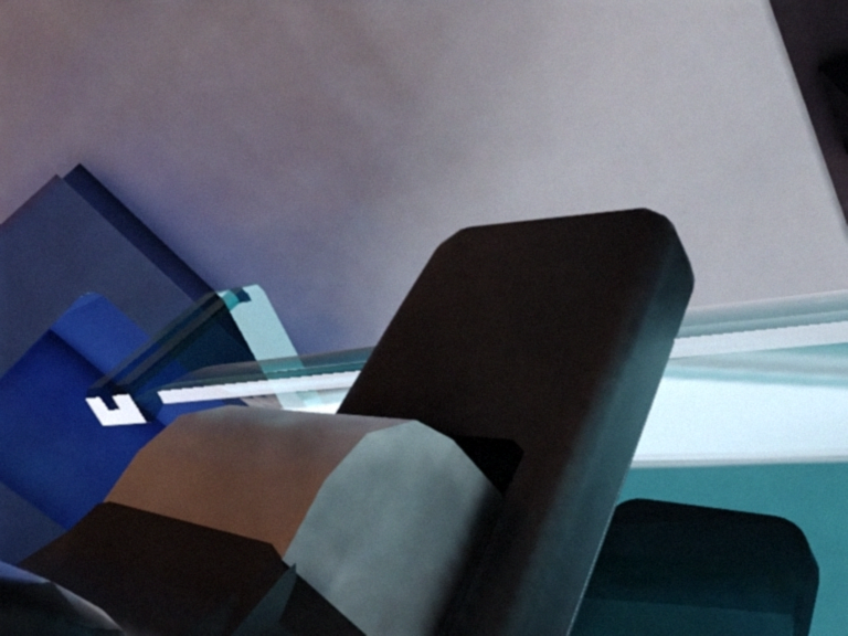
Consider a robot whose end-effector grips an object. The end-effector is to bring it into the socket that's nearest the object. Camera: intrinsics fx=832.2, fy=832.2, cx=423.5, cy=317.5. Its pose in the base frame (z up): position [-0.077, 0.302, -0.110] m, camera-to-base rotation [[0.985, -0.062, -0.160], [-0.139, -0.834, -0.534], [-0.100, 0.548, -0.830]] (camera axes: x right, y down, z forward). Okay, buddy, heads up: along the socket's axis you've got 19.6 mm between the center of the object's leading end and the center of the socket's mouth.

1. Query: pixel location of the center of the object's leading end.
[238, 473]
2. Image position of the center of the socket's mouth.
[152, 464]
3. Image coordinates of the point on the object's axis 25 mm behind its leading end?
[392, 471]
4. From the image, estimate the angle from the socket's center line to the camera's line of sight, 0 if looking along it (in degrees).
18
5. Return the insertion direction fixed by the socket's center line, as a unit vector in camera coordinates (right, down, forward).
[-0.59, 0.11, 0.80]
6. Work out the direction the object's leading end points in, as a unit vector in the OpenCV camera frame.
[-0.82, 0.11, 0.56]
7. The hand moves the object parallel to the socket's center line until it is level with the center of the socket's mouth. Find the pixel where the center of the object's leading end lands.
[183, 468]
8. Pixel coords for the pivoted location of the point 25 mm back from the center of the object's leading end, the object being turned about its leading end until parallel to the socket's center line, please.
[335, 482]
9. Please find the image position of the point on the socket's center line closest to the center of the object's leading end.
[203, 468]
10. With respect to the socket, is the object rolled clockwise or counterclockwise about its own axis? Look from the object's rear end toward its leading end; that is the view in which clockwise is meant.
clockwise
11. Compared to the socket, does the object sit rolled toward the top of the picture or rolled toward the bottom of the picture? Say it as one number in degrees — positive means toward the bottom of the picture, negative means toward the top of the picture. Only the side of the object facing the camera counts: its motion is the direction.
-13
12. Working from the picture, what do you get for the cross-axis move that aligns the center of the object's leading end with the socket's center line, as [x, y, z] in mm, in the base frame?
[-3.3, 2.9, 2.0]
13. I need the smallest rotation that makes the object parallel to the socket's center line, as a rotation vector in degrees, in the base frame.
[1, -15, 11]
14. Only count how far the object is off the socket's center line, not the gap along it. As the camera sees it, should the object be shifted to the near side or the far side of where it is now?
the near side
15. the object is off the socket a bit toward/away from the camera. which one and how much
away, 4.8 mm
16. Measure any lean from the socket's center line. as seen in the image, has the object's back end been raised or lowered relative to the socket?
it's been raised.
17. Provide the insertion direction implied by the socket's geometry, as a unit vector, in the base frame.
[-0.71, -0.44, -0.54]
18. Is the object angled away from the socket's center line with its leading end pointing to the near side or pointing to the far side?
near side
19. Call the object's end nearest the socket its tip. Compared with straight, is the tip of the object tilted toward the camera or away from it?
The tip is tilted 19° toward the camera.
